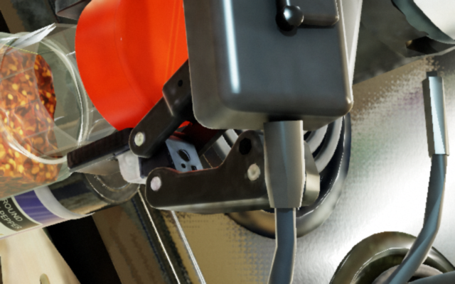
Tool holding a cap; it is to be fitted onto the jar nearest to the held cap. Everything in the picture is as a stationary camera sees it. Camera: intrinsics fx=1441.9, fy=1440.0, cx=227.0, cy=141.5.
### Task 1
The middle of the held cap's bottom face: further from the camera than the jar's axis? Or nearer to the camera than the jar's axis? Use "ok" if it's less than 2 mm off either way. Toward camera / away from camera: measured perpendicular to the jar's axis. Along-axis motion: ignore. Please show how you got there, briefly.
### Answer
Leading end at (127, 66), jar at (78, 83)
Gap along the axis ≈ 28.3 mm
Pushed straight on, it lands at (73, 86)
Its miss has a component of 5.0 px nearer to the camera
Scale that way ≈ 1.67 px/mm
Offset = 5.0 / 1.67 = 3.0 mm
Answer: Nearer

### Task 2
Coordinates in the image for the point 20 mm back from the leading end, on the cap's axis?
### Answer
(167, 51)

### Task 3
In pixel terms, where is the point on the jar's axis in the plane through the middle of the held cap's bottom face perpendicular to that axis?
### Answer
(132, 64)

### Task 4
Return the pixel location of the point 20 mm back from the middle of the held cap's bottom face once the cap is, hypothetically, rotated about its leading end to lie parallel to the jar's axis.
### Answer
(167, 51)

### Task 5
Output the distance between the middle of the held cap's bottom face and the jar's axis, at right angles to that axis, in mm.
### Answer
3.0 mm
